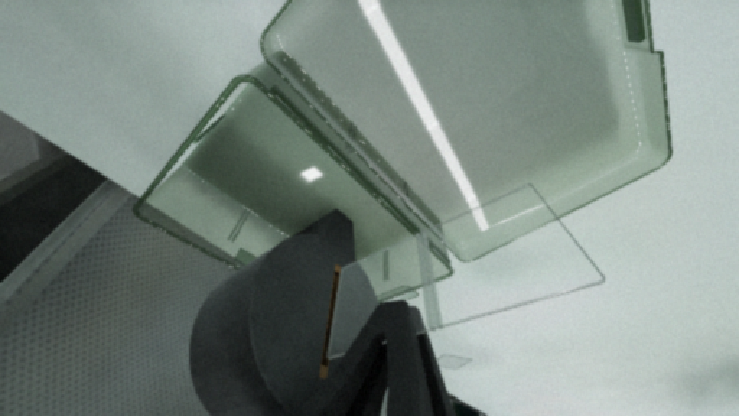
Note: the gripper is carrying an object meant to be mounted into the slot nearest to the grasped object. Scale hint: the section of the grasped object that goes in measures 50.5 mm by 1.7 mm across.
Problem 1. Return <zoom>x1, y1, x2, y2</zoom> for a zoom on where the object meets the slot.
<zoom>220, 66, 570, 416</zoom>
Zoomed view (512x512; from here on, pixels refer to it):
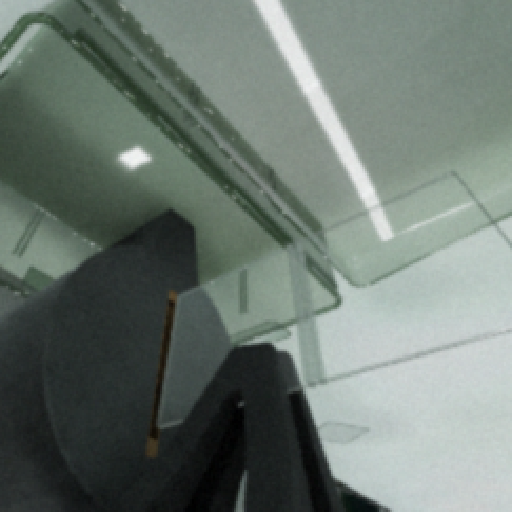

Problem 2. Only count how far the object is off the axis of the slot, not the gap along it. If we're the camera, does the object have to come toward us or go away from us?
away from us

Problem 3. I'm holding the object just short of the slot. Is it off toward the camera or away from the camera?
It's off toward the camera.

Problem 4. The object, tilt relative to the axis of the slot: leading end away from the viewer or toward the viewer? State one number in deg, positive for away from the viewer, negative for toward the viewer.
-4

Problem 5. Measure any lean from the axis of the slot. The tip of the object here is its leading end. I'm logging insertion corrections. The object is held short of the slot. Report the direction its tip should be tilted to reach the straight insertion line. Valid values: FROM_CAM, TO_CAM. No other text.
FROM_CAM
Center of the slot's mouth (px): [164, 360]
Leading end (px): [169, 353]
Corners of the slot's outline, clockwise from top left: [169, 299], [175, 303], [157, 439], [149, 436]
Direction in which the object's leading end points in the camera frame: [-0.80, 0.44, 0.40]
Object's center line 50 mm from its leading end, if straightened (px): [286, 305]
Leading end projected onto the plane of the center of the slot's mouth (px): [152, 359]
